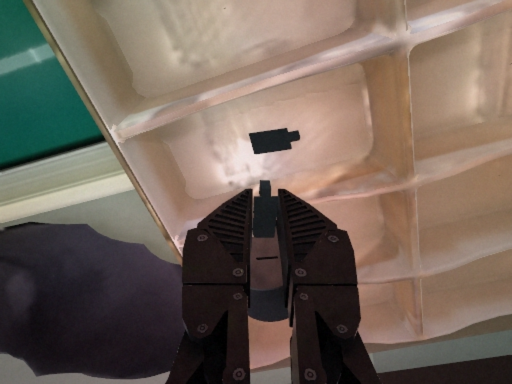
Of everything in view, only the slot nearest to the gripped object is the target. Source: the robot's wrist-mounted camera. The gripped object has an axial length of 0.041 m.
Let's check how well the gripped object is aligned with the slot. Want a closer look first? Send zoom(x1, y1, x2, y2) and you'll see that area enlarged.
zoom(190, 180, 310, 300)
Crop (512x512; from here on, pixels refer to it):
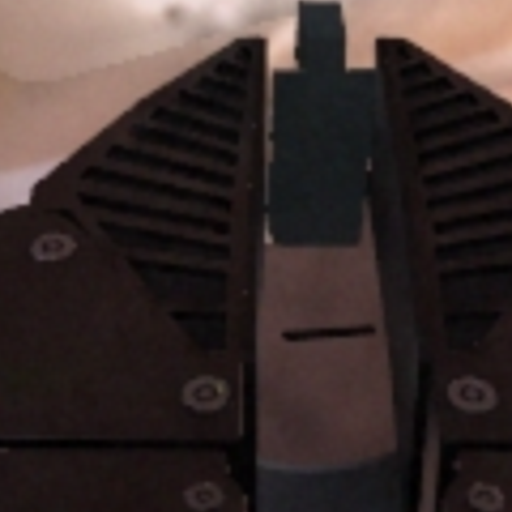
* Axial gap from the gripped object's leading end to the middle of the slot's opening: 17.0 mm
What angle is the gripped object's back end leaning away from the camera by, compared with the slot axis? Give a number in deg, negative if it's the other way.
-2
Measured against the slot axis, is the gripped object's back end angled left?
No
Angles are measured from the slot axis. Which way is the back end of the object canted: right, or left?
It's canted right.
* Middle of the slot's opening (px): (328,333)
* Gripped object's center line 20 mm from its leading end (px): (319,138)
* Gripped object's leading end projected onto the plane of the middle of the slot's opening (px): (329,332)
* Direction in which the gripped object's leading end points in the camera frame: [-0.02, 0.85, 0.52]
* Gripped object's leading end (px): (314,248)
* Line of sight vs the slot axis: 47°
